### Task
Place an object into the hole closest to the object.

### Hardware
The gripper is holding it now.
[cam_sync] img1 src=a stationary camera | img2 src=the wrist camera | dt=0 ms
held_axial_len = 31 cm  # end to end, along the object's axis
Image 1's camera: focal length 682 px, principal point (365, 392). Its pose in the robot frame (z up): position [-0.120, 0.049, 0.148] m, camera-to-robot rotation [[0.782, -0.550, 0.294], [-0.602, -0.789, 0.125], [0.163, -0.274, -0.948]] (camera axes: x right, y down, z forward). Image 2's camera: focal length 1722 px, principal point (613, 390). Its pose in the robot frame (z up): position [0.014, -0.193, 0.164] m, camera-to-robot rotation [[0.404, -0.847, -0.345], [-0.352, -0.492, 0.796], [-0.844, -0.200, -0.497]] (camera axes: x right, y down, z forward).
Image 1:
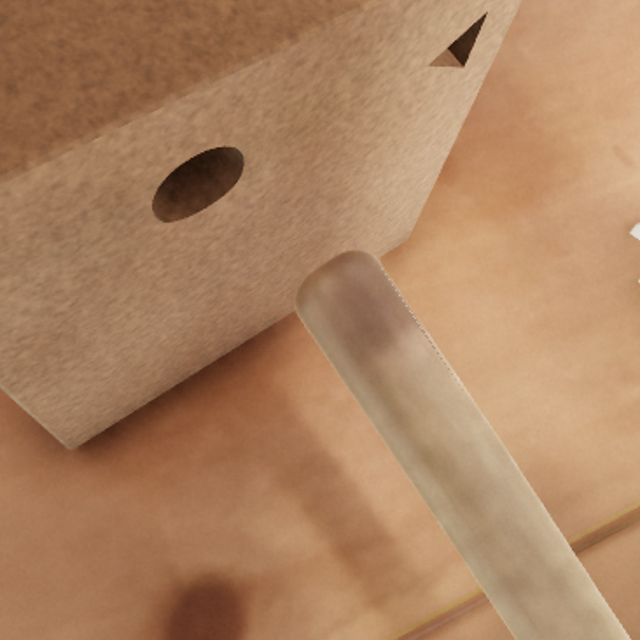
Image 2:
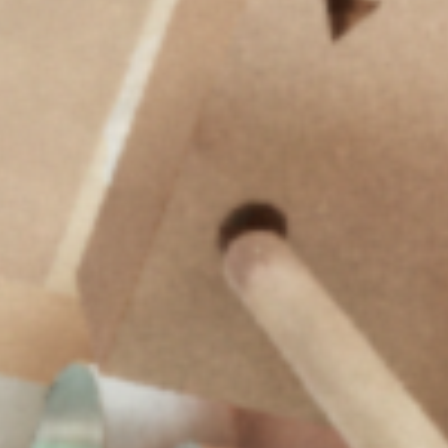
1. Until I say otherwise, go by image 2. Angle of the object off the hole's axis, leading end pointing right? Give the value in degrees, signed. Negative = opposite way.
-8
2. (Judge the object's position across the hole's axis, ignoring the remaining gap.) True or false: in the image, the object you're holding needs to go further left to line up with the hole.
False
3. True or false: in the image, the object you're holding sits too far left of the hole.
True
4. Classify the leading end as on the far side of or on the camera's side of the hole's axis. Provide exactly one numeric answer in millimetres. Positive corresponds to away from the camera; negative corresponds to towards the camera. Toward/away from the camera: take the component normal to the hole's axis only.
-7
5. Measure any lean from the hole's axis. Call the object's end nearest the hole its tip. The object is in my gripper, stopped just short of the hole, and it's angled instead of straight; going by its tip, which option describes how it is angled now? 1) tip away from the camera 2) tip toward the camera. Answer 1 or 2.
2
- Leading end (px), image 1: (322, 265)
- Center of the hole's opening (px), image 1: (199, 186)
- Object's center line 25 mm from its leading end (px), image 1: (440, 440)
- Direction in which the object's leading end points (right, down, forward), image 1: [-0.56, -0.83, -0.05]
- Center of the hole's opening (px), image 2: (254, 236)
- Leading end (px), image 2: (249, 253)
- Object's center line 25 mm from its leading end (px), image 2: (305, 325)
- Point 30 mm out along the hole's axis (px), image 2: (287, 310)
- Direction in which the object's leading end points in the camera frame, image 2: [-0.50, -0.52, 0.69]
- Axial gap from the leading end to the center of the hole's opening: 20 mm
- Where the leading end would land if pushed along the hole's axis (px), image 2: (229, 206)
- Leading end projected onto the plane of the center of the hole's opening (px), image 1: (226, 141)
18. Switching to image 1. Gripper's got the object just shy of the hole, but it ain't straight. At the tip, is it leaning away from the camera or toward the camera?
Toward
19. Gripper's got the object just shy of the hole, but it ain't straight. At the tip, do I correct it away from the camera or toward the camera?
Away
